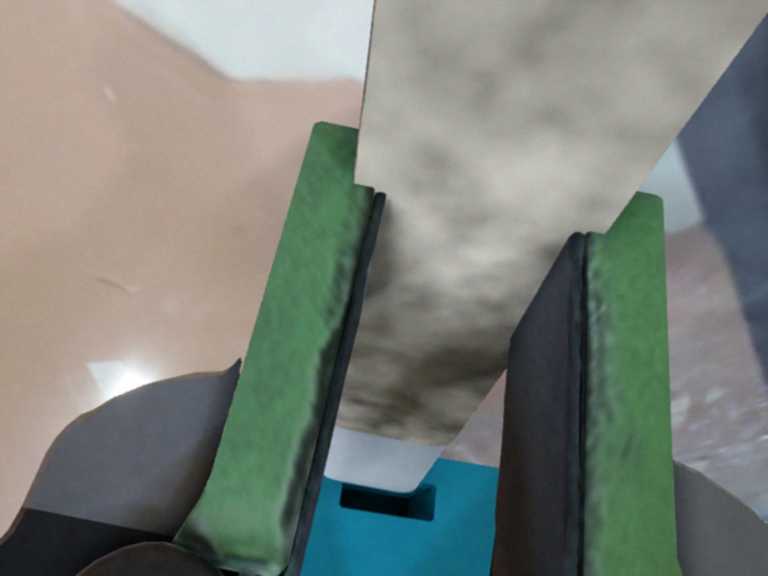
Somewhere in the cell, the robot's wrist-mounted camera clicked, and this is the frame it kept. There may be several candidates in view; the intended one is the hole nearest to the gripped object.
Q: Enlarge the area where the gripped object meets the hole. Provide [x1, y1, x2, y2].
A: [230, 286, 520, 576]
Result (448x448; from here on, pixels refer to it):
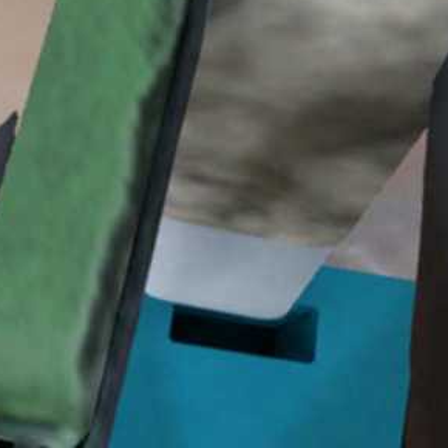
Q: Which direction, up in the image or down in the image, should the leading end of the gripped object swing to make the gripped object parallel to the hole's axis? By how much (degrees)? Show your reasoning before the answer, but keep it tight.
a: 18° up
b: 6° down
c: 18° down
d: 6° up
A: Leading end at (214, 284)
50 mm back along its center line: (257, 172)
If it were straight, that would be at (280, 219)
The difference has a component of 46.9 px up in the image
At about 8.75 px/mm, that's 46.9 / 8.75 = 5.4 mm
Its rear end leans asin(5.4 / 50) = 6° that way, so its leading end points down in the image
=> d
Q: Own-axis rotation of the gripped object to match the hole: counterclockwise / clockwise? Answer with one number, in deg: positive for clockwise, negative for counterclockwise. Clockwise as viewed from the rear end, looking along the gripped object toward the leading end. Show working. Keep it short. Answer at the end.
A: Across its leading end, its midline runs from (152, 272) to (275, 296)
Matched to the hole, that would run from (152, 275) to (276, 294)
So it's rolled about 2° clockwise
=> -2
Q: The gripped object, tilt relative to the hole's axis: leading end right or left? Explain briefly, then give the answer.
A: Leading end at (214, 284)
50 mm back along its center line: (257, 172)
If it were straight, that would be at (280, 219)
The difference has a component of 21.4 px left
At about 8.64 px/mm, that's 21.4 / 8.64 = 2.5 mm
Its rear end leans asin(2.5 / 50) = 3° that way, so its leading end points right
=> right
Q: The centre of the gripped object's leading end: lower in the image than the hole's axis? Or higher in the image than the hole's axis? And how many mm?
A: higher, 5.5 mm
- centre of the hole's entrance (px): (245, 324)
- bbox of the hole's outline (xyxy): [167, 283, 319, 365]
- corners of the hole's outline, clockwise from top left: (177, 283), (319, 307), (314, 365), (167, 341)
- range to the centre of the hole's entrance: 16.0 cm
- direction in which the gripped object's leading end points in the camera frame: [-0.12, 0.51, 0.85]
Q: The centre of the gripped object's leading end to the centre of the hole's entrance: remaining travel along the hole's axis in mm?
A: Can't tell exactly from nearly end-on: about 0 to 16 mm. A side view would settle it.
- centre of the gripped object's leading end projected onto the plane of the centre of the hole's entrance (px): (210, 287)
